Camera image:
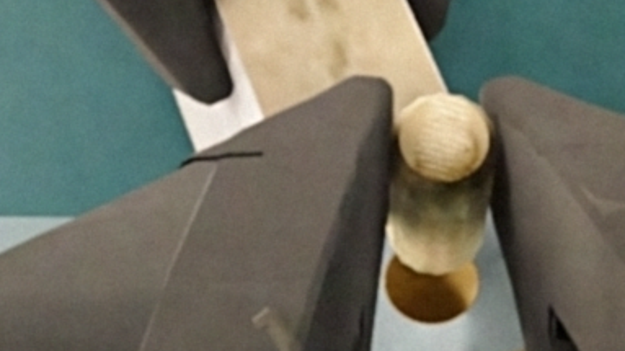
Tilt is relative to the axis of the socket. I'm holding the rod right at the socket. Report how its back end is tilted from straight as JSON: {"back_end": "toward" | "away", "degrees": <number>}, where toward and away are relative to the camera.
{"back_end": "toward", "degrees": 11.9}
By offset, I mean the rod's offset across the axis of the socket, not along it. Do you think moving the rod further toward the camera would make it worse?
No
